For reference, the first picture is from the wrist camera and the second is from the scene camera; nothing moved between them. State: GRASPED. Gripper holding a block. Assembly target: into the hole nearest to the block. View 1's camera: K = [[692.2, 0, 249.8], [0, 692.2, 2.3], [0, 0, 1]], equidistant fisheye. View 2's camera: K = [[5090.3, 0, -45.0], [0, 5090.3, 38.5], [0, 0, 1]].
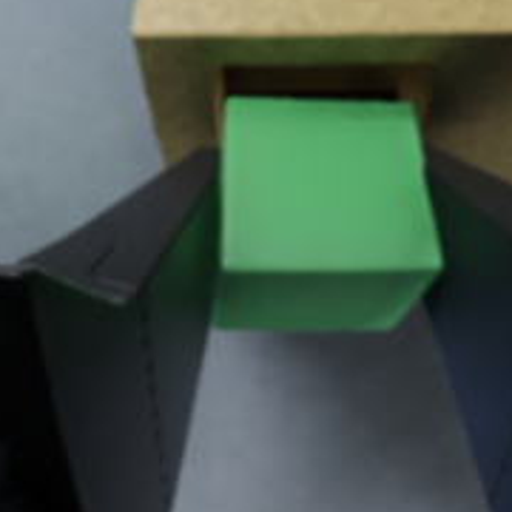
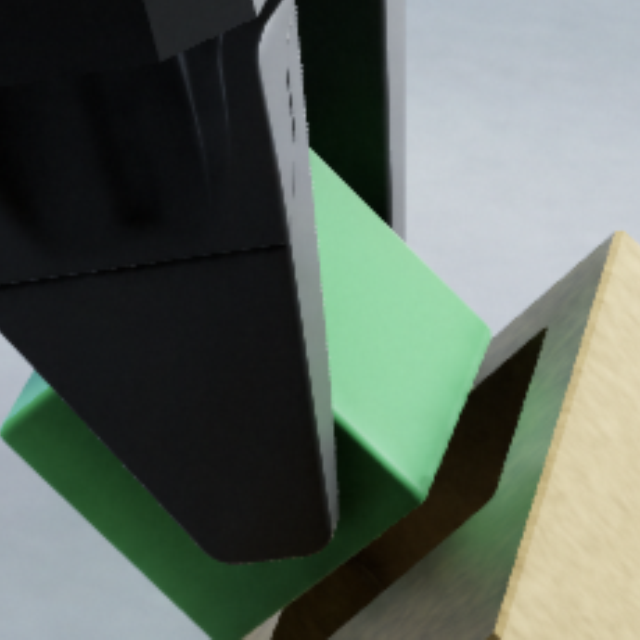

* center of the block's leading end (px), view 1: (309, 138)
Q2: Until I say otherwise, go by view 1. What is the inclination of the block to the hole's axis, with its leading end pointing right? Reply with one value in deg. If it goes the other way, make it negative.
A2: -1
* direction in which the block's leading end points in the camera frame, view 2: [0.71, 0.69, 0.11]
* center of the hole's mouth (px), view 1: (320, 122)
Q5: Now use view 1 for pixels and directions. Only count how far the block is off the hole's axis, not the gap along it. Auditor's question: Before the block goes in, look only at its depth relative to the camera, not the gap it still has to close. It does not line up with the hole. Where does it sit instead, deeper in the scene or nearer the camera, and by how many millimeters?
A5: Deeper in the scene, 1.8 mm
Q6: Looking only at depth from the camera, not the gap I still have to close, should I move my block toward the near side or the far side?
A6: Toward the near side.
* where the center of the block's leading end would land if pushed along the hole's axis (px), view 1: (309, 129)
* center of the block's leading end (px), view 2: (371, 501)
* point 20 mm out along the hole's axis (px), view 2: (235, 358)
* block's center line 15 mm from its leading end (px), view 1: (315, 219)
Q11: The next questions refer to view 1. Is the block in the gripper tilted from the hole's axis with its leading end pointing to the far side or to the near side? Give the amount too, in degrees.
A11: far side, 1°
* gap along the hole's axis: 1.9 mm
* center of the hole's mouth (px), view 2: (399, 512)
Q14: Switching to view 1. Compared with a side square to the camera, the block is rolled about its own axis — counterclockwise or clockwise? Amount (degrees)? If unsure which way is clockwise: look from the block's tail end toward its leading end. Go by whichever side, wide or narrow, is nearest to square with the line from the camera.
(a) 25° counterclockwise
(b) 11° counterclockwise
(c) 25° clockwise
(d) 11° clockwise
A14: d
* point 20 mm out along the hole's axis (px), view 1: (327, 233)
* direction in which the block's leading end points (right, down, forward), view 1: [-0.01, -0.71, 0.70]
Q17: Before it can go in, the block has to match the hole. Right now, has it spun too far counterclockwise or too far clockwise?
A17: clockwise
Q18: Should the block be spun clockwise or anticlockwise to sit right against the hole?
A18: anticlockwise
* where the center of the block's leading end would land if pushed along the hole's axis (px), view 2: (387, 516)
